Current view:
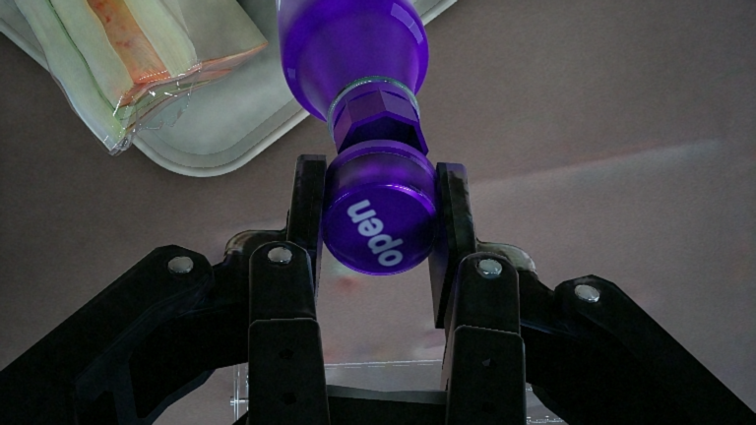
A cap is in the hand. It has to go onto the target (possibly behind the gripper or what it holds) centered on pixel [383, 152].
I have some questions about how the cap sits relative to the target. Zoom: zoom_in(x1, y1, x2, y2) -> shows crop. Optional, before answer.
zoom_in(220, 70, 460, 310)
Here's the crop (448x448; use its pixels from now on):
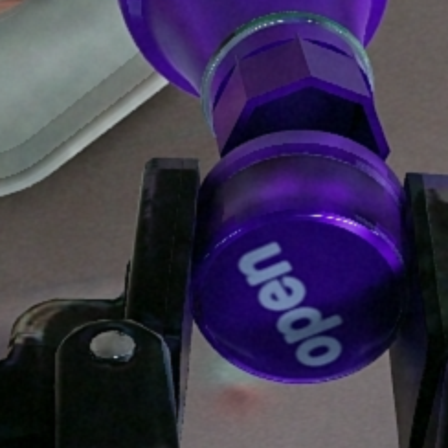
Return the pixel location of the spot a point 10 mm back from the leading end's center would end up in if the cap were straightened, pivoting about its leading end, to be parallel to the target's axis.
(312, 267)
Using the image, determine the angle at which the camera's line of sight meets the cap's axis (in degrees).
33
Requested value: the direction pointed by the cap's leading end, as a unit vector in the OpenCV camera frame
[0.01, -0.58, 0.82]
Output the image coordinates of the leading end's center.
(301, 225)
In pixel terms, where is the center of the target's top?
(306, 153)
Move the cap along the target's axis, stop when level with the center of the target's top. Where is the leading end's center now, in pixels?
(288, 174)
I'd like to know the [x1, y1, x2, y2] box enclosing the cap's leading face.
[192, 129, 411, 312]
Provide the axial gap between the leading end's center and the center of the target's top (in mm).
13
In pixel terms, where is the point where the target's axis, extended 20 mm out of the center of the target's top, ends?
(329, 231)
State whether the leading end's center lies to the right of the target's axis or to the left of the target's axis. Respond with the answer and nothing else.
Left
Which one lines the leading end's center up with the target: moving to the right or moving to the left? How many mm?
3 mm right
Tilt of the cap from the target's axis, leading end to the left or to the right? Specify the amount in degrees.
8° right
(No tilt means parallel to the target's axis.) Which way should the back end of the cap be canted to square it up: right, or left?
It should be canted right.
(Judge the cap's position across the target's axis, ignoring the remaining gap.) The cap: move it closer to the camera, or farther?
Closer
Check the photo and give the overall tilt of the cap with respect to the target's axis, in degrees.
9
